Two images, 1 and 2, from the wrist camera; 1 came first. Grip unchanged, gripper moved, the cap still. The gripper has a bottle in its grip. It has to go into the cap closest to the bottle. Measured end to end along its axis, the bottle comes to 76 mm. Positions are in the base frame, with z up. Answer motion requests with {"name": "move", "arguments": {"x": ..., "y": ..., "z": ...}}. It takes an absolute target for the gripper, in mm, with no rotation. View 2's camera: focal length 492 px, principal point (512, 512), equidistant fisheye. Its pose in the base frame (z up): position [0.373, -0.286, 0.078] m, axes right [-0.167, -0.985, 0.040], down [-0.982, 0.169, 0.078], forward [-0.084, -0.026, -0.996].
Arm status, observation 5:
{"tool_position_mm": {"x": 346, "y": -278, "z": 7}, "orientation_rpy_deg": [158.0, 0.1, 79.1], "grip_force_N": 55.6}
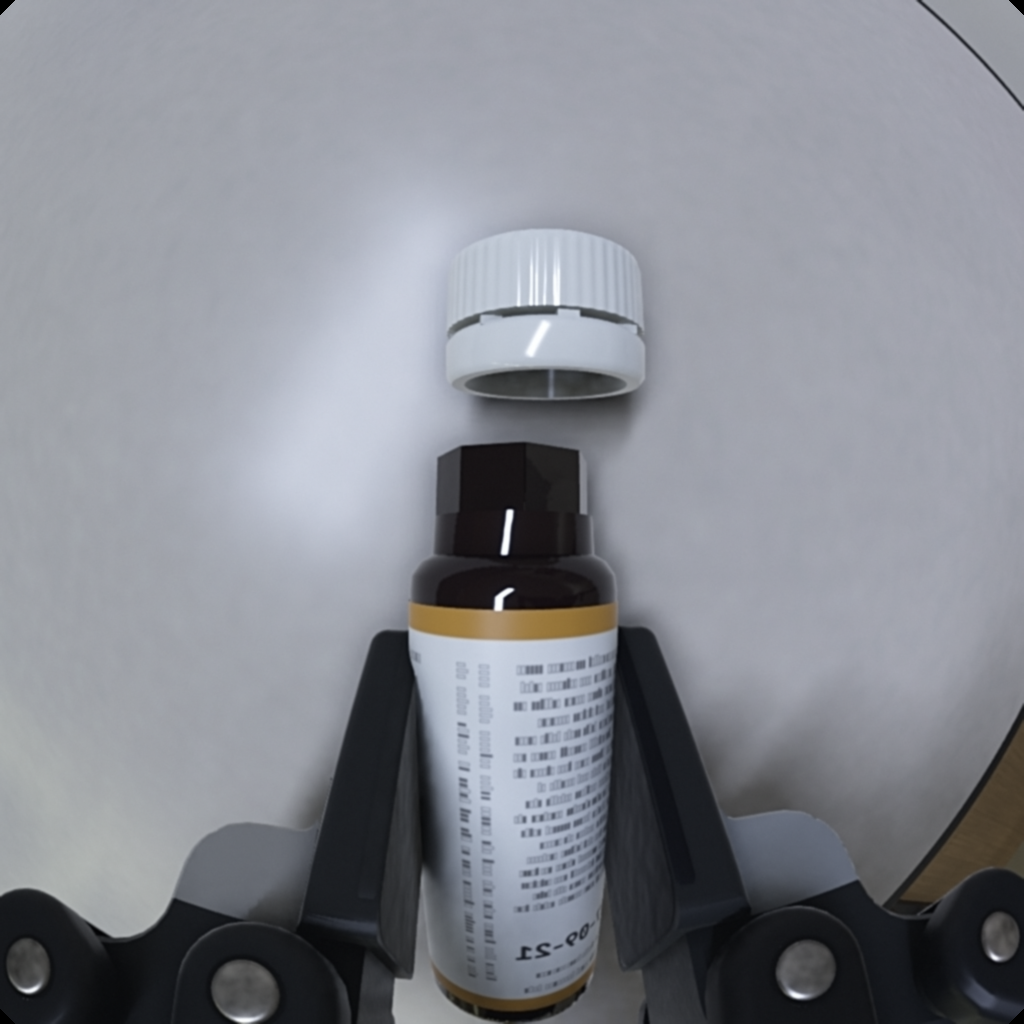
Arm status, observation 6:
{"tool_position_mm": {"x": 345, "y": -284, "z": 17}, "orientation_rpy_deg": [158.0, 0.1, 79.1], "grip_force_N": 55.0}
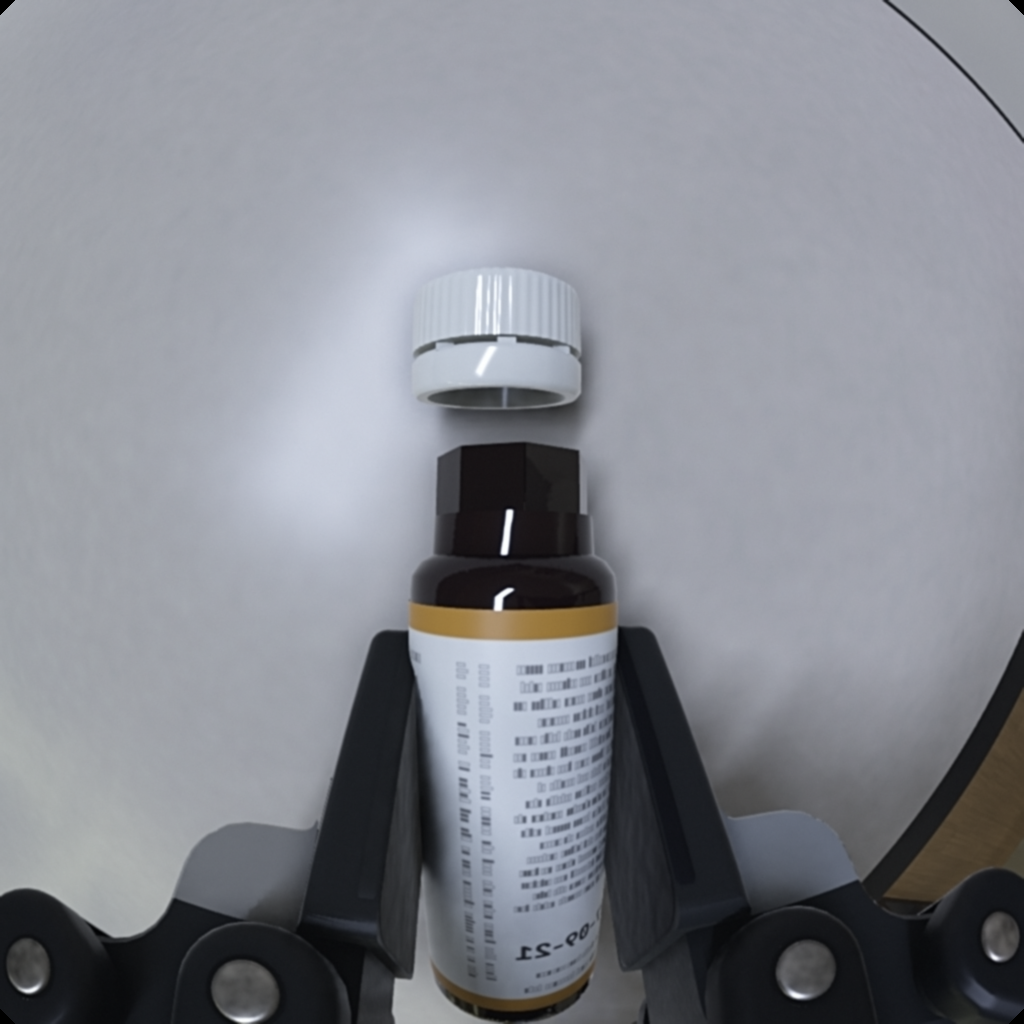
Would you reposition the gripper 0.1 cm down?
{"name": "move", "arguments": {"x": 345, "y": -284, "z": 16}}
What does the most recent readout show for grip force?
55.0 N
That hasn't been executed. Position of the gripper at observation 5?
{"x": 346, "y": -278, "z": 7}
